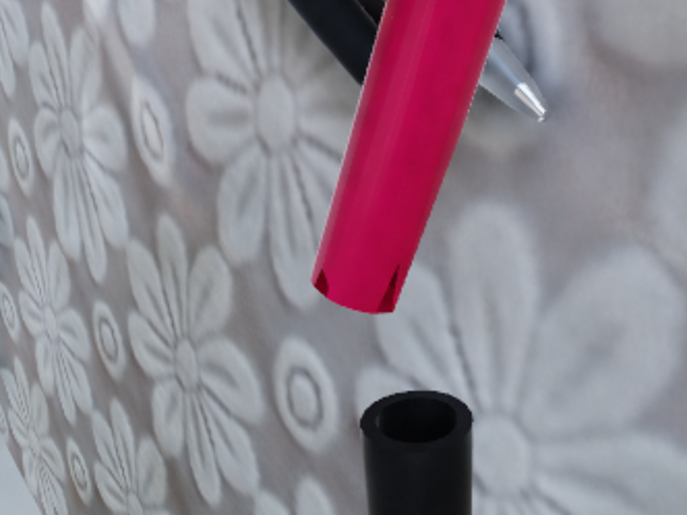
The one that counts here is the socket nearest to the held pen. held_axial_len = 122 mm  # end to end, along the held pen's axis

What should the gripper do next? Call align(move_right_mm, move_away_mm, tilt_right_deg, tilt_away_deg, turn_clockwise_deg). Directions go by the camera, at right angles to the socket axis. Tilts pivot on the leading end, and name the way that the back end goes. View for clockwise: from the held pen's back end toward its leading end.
align(4.6, 2.6, -19, 3, 0)

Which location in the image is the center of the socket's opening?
(418, 419)

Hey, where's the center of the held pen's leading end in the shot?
(357, 289)

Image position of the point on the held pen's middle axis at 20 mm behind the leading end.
(438, 31)

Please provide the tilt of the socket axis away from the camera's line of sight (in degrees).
59 degrees

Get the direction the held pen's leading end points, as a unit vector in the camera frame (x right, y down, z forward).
[-0.30, 0.82, 0.48]

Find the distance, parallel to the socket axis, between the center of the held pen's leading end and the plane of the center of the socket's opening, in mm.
13.9 mm

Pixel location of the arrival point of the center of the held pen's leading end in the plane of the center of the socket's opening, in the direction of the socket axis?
(366, 437)
